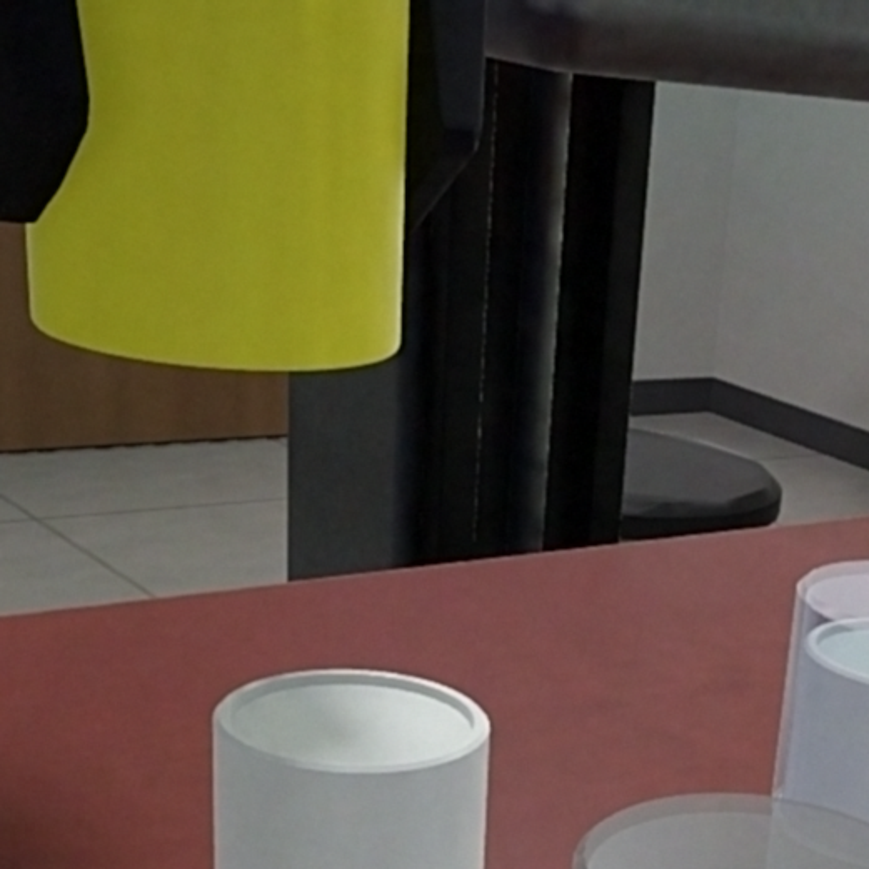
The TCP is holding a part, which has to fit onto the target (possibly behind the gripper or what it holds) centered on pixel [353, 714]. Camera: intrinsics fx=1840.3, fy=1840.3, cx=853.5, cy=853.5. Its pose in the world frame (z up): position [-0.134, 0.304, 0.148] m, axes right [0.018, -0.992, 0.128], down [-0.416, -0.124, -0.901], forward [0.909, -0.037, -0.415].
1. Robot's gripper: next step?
Shift the part 9.9 mm right and 6.3 mm farther from the camera. Then push it straight on.
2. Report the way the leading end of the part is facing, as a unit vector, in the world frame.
[0.00, 0.00, -1.00]
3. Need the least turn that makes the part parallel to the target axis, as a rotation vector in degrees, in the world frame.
[0, 0, 0]
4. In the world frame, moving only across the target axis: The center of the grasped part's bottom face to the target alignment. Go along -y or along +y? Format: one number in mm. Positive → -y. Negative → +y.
7.7
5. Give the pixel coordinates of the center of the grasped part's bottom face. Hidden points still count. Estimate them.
[220, 331]
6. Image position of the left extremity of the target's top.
[211, 711]
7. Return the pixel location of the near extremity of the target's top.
[357, 767]
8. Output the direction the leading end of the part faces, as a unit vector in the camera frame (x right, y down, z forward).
[-0.13, 0.90, 0.42]
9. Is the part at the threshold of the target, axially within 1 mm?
No
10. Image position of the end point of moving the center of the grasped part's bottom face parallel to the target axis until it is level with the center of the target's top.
[226, 741]
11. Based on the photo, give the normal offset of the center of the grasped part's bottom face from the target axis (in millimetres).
11.8 mm
